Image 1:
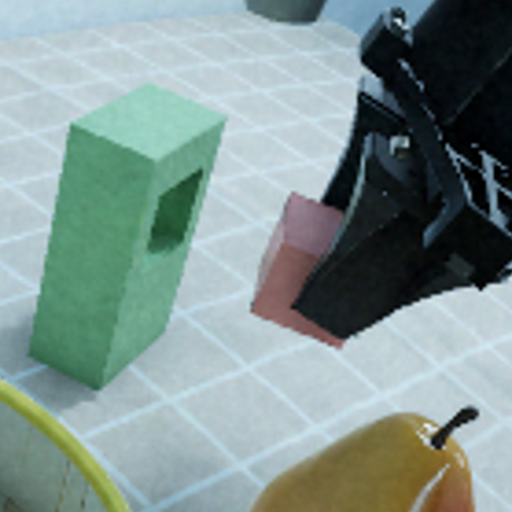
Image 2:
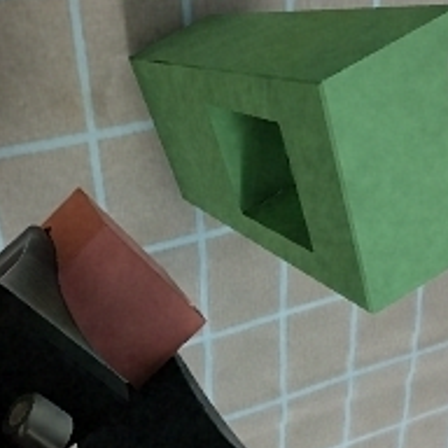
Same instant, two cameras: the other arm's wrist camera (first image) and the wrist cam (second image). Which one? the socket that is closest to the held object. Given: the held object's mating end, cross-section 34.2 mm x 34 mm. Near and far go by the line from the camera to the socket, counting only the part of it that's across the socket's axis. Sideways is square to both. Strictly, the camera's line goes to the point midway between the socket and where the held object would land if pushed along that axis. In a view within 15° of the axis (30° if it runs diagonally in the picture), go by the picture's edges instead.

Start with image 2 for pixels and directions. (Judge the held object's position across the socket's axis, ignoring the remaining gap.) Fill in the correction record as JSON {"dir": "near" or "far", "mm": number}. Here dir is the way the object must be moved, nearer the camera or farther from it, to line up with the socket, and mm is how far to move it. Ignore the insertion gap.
{"dir": "far", "mm": 8.9}
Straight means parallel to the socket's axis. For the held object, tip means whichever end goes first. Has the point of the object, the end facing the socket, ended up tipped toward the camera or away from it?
Toward the camera
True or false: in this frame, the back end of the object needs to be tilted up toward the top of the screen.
True
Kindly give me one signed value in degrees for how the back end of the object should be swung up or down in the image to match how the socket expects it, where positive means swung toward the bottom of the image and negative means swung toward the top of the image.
-15°
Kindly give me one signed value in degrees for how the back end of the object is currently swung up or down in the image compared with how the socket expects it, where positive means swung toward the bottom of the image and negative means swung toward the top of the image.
+15°
